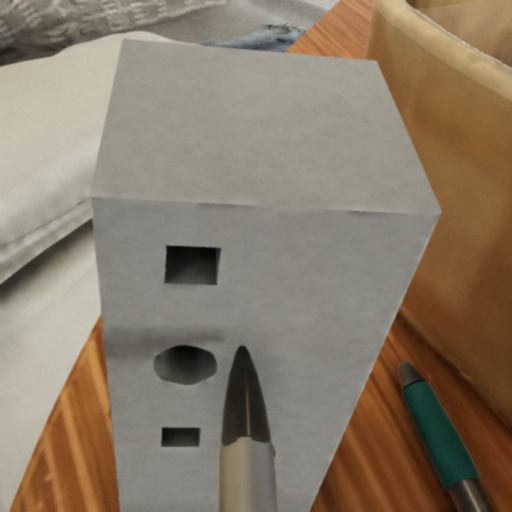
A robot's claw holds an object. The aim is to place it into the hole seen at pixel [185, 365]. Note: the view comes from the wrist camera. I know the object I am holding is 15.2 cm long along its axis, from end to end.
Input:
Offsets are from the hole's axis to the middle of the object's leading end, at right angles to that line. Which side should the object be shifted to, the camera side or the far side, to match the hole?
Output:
The far side, 9.4 mm.
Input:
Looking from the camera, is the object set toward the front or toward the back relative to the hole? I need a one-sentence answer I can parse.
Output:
It is set toward the front.
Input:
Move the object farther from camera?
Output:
Yes
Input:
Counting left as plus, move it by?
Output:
9.9 mm
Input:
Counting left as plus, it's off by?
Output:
-9.9 mm
